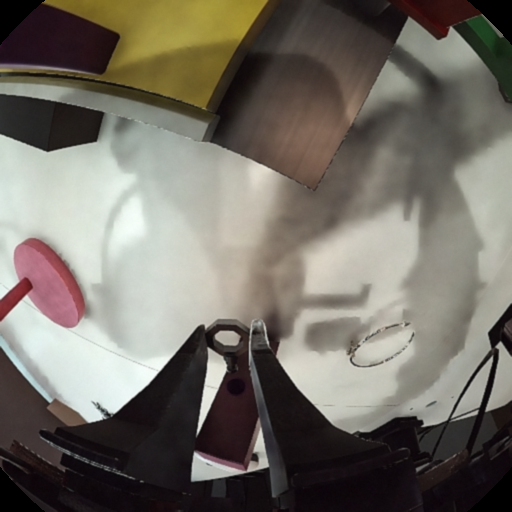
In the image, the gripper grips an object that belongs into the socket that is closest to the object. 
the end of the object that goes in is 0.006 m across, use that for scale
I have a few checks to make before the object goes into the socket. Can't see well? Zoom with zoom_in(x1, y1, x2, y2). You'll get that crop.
zoom_in(190, 320, 290, 420)
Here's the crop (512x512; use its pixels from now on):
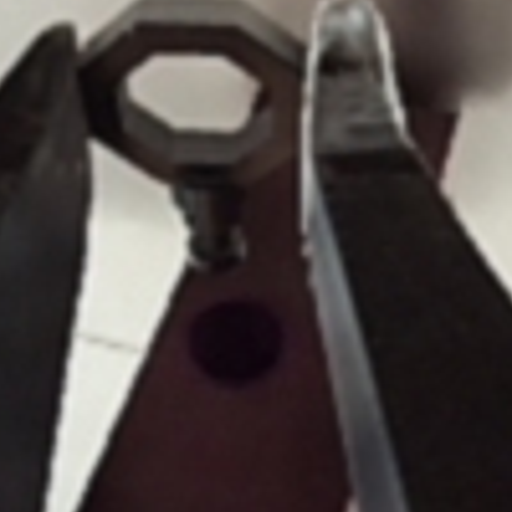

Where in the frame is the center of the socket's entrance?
(235, 340)

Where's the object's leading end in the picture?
(217, 265)

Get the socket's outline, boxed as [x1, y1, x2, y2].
[187, 299, 283, 381]

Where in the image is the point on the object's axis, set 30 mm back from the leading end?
(194, 63)

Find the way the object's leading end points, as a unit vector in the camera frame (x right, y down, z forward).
[0.01, 0.92, 0.39]

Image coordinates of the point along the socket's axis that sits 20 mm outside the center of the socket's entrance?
(216, 242)

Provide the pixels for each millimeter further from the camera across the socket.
8.0

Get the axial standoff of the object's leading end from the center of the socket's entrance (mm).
4.1 mm

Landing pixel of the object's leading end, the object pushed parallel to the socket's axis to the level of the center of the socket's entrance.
(221, 284)

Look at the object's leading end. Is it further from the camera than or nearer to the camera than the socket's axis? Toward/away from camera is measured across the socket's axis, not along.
Further

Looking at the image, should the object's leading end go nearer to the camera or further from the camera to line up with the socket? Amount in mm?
Nearer, 7.4 mm

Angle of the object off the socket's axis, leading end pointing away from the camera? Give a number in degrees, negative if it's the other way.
-6

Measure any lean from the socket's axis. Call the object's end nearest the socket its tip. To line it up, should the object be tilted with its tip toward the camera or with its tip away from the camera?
Tilt it 6° with its tip away from the camera.

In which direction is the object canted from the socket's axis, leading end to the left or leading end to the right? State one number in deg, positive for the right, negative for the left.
-2
